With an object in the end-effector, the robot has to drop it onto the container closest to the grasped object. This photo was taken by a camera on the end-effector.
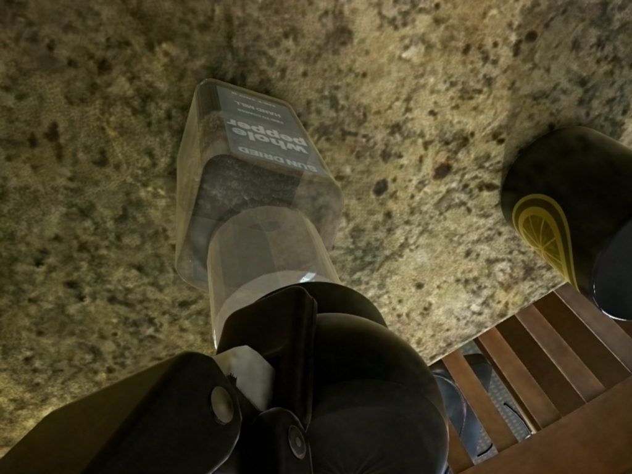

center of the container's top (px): [284, 329]
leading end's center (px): [306, 357]
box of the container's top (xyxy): [212, 270, 352, 382]
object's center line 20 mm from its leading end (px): [322, 406]
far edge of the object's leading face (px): [323, 420]
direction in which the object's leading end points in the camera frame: [-0.22, -0.39, 0.89]
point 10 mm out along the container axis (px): [290, 352]
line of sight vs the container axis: 40°
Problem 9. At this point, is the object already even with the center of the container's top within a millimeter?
no
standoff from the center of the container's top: 14.0 mm
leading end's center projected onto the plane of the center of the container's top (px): [297, 325]
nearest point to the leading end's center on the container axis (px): [292, 361]
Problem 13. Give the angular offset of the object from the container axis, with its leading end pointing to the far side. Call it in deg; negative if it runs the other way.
6
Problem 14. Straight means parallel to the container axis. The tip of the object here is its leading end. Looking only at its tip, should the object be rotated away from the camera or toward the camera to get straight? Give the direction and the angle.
Toward the camera, 6°
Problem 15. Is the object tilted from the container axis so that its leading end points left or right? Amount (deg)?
2° left
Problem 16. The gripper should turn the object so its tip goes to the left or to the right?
So the tip goes to the right.
